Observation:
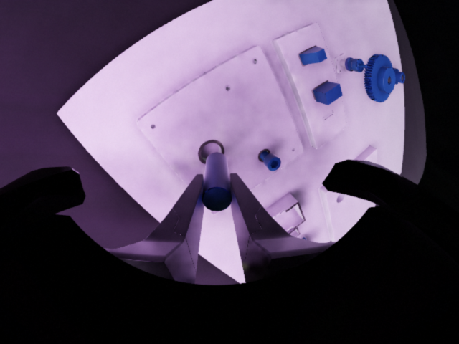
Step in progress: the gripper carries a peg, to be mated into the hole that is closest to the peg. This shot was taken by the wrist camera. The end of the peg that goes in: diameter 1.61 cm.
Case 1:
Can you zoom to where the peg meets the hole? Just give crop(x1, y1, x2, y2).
crop(180, 120, 280, 220)
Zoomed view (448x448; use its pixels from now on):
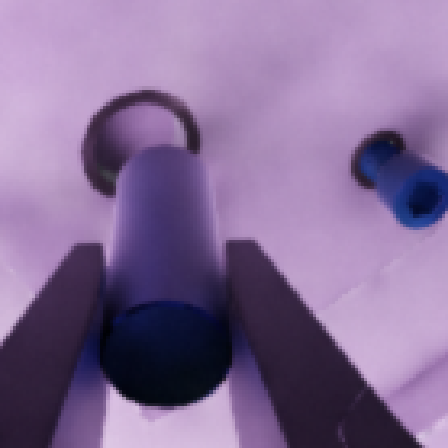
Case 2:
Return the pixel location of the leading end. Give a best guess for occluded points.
(165, 188)
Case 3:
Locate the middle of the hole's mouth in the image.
(141, 148)
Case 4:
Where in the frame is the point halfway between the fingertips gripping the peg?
(155, 270)
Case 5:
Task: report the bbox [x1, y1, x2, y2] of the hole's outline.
[94, 104, 186, 191]
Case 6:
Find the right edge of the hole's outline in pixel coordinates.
(187, 142)
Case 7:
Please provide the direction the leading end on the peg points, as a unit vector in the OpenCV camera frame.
[-0.06, -0.46, 0.89]
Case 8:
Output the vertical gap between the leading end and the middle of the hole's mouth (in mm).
14 mm
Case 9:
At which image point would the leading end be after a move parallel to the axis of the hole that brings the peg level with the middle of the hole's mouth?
(144, 155)
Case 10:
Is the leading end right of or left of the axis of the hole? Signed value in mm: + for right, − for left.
1
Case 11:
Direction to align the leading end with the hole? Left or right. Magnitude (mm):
left, 1 mm
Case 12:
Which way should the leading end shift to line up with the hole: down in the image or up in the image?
up
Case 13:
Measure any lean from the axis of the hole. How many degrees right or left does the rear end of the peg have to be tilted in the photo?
15° right.
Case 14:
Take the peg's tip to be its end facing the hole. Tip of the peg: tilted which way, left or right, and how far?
15° to the right
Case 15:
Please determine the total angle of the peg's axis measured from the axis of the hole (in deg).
15°
